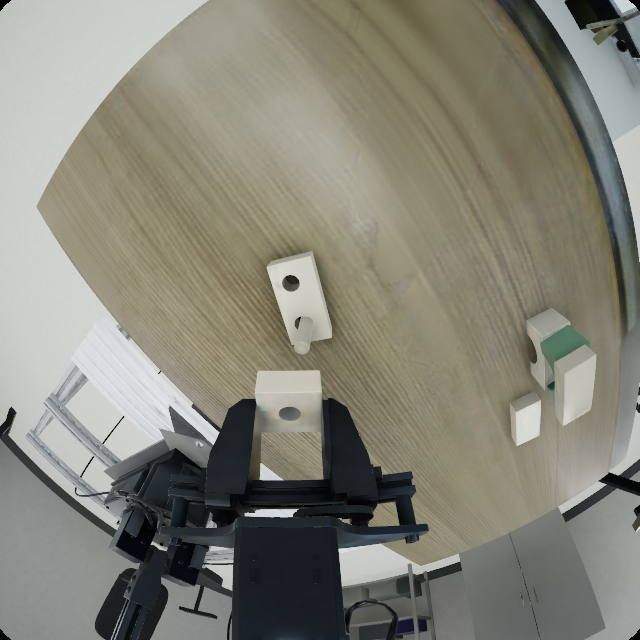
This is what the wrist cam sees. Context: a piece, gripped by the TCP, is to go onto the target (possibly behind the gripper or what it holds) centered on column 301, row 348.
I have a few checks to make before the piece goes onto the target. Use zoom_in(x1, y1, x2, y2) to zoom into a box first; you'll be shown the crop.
zoom_in(220, 330, 340, 450)
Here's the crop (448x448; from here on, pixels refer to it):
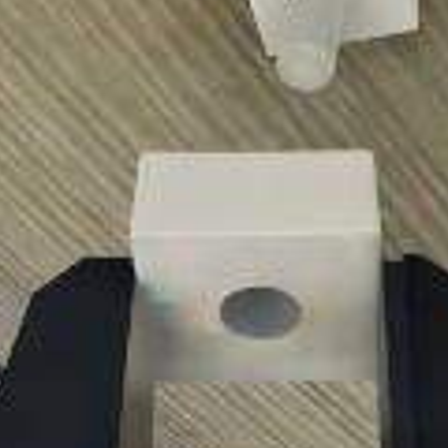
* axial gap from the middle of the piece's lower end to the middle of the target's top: 33.3 mm
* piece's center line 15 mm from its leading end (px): (260, 314)
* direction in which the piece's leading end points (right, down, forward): [-0.06, -0.53, 0.85]

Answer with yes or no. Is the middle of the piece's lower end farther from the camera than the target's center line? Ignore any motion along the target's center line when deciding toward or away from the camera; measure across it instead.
yes

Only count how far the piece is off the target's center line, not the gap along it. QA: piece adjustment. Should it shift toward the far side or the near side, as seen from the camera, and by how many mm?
Near side, 5.9 mm

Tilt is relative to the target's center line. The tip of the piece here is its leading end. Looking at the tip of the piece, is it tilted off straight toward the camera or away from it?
Toward

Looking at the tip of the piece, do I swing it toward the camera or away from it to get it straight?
Away
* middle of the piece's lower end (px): (261, 229)

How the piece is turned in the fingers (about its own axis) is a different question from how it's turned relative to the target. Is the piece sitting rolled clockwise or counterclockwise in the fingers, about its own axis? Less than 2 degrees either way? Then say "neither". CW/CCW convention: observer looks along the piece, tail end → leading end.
neither

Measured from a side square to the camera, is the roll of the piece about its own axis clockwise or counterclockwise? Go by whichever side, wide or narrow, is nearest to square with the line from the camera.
counterclockwise
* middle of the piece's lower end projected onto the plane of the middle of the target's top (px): (288, 97)
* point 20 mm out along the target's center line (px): (291, 141)

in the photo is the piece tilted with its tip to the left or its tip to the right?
left

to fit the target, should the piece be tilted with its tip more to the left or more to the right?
right
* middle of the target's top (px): (305, 68)
